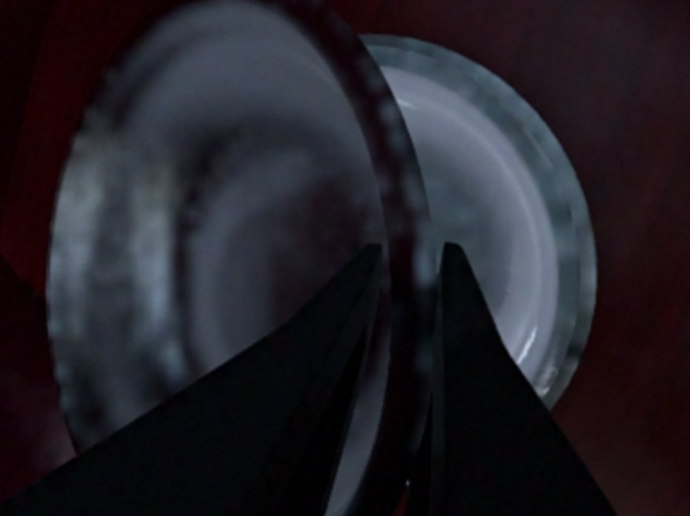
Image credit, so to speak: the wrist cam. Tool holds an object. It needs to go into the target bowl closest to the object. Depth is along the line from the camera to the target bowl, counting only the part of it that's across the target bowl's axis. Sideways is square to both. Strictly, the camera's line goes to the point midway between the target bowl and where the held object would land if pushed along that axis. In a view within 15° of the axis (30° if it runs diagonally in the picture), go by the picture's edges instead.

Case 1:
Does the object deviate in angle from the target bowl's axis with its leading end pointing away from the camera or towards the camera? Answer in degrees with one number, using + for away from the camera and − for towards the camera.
-10

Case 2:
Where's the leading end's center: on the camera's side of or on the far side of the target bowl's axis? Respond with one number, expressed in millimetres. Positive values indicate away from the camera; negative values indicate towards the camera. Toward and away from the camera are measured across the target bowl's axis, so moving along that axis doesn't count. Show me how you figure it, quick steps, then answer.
Leading end at [269, 293], target bowl at [340, 277]
Gap along the axis ≈ 38.0 mm
Pushed straight in, it lands at [322, 272]
Its miss has a component of 15.0 px away from the camera
Scale that way ≈ 2.26 px/mm
Offset = 15.0 / 2.26 = 6.6 mm
Answer: 6.6

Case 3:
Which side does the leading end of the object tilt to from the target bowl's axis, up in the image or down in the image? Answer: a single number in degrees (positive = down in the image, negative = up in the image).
15

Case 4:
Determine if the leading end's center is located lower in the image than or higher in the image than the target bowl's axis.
higher

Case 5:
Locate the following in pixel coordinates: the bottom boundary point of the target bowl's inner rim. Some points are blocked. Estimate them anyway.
[417, 461]

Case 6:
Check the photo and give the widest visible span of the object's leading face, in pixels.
310 px

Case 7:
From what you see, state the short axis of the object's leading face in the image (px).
216 px

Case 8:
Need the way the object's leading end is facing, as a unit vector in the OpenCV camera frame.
[0.66, 0.03, 0.75]

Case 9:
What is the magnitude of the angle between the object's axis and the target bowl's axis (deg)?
18°
